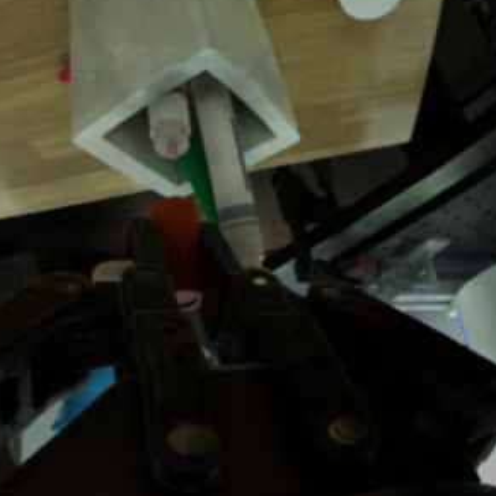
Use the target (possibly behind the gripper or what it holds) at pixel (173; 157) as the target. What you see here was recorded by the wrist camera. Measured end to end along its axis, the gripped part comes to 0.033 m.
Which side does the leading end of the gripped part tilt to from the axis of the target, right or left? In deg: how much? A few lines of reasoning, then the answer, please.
Leading end at (173, 211)
30 mm back along its center line: (181, 292)
If it were straight, that would be at (182, 297)
The difference has a component of 0.8 px left
At about 3.38 px/mm, that's 0.8 / 3.38 = 0.2 mm
Its rear end leans asin(0.2 / 30) = 0° that way
Final answer: 0 deg
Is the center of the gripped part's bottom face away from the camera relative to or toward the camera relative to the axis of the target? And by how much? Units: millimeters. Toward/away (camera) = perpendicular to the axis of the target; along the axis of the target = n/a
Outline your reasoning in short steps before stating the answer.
Leading end at (173, 211), target at (173, 157)
Gap along the axis ≈ 18.7 mm
Pushed straight on, it lands at (167, 164)
Its miss has a component of 6.1 px away from the camera
Scale that way ≈ 1.71 px/mm
Offset = 6.1 / 1.71 = 3.6 mm
Final answer: away, 3.6 mm
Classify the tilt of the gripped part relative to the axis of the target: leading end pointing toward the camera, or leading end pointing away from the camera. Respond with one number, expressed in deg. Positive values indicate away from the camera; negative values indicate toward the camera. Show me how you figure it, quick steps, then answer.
If it were straight, the gripped part would be seen about 60° from end-on
It's seen about 53° from end-on
Its rear end leans 60 - 53 = 7° toward the camera, so its leading end points away from the camera
Final answer: +7
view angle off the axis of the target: 54 deg
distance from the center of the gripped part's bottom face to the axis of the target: 4.2 mm
